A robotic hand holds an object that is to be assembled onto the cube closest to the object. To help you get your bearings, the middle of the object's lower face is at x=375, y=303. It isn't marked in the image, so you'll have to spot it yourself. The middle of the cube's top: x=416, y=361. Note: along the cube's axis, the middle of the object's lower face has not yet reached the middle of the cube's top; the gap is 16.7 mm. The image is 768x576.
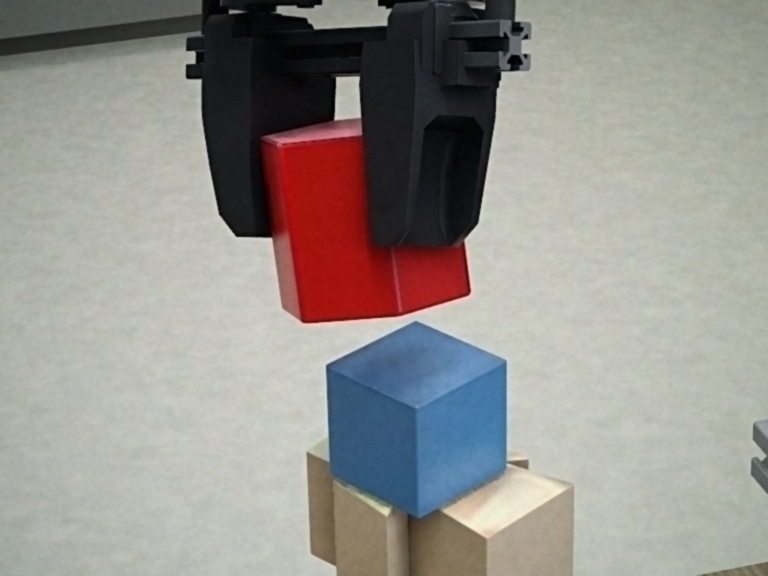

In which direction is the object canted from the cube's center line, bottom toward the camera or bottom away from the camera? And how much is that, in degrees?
Toward, 17°

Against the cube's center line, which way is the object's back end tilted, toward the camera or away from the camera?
Away

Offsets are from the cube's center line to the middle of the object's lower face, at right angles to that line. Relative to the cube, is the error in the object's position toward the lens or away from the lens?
Toward the lens

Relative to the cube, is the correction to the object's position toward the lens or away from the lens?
Away from the lens

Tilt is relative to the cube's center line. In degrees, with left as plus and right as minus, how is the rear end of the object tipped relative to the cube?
+6°

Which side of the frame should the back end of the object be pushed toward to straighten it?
Right

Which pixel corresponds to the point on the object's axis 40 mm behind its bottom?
x=352, y=129

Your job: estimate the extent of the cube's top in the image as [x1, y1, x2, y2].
[323, 318, 509, 407]

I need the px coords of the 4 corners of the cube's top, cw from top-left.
x=323, y=364, x=415, y=318, x=509, y=359, x=416, y=407

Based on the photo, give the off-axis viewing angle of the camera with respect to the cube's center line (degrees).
62°

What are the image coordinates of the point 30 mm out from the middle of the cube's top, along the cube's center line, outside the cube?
x=413, y=245

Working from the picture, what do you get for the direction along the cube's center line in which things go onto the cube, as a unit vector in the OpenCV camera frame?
[0.03, 0.89, 0.45]

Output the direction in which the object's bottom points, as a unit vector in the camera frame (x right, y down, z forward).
[0.13, 0.98, 0.16]

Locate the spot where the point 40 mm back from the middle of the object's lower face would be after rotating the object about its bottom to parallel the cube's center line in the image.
x=370, y=141

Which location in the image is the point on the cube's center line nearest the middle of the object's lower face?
x=414, y=297

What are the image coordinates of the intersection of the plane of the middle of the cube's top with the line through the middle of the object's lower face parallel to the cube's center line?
x=377, y=367
